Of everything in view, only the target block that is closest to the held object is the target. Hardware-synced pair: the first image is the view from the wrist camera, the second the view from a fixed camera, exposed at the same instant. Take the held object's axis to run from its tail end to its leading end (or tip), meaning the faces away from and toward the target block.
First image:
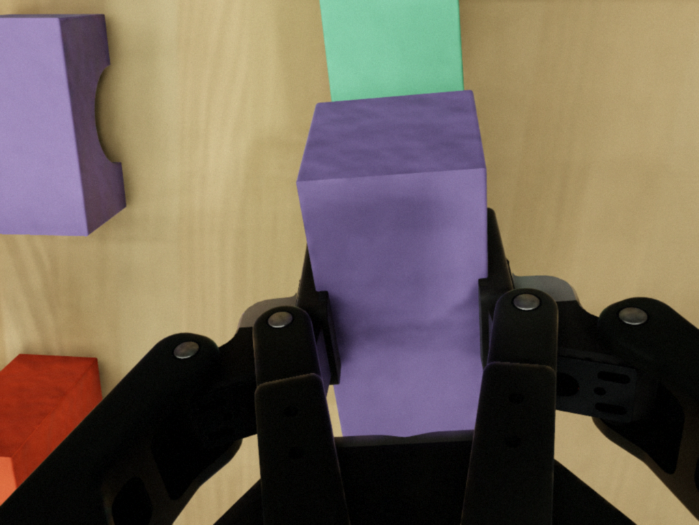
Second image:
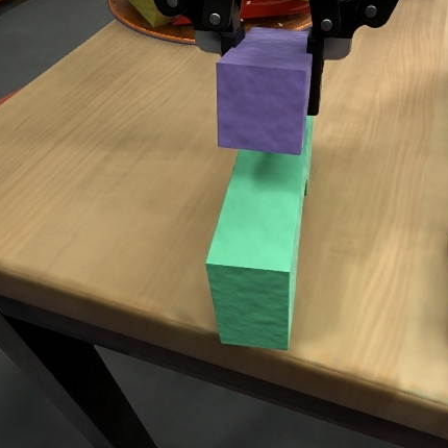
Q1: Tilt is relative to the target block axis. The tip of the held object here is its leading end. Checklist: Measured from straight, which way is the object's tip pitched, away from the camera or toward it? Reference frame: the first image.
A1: The tip is pitched 15.2° toward the camera.
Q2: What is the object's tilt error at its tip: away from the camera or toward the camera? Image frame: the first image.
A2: The tip is off by 15.2° toward the camera.
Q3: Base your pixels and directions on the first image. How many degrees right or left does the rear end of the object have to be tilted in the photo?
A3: 1.6° left.
